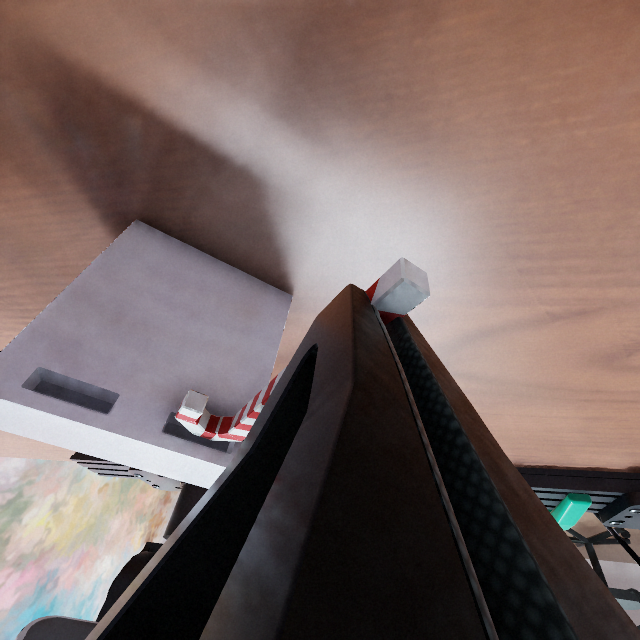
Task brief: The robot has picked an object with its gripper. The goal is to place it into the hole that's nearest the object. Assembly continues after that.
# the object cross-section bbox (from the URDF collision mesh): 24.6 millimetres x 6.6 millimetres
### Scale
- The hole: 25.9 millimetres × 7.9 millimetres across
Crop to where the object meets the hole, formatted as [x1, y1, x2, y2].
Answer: [90, 280, 300, 490]
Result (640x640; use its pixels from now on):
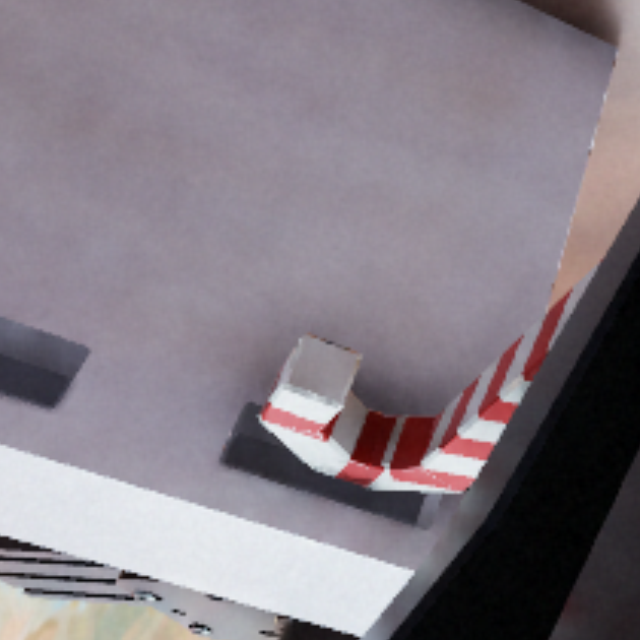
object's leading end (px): [351, 454]
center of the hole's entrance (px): [339, 466]
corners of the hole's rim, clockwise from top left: [246, 400], [449, 469], [430, 531], [215, 463]
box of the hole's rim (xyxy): [215, 400, 449, 531]
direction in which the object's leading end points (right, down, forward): [-0.53, 0.53, 0.66]
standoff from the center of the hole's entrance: 1 mm
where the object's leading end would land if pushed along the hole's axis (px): [349, 456]
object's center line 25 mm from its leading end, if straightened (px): [410, 373]

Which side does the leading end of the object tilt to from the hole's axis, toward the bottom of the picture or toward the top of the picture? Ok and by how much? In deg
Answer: 0.8 deg up

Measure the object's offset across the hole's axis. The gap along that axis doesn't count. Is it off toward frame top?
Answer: Yes
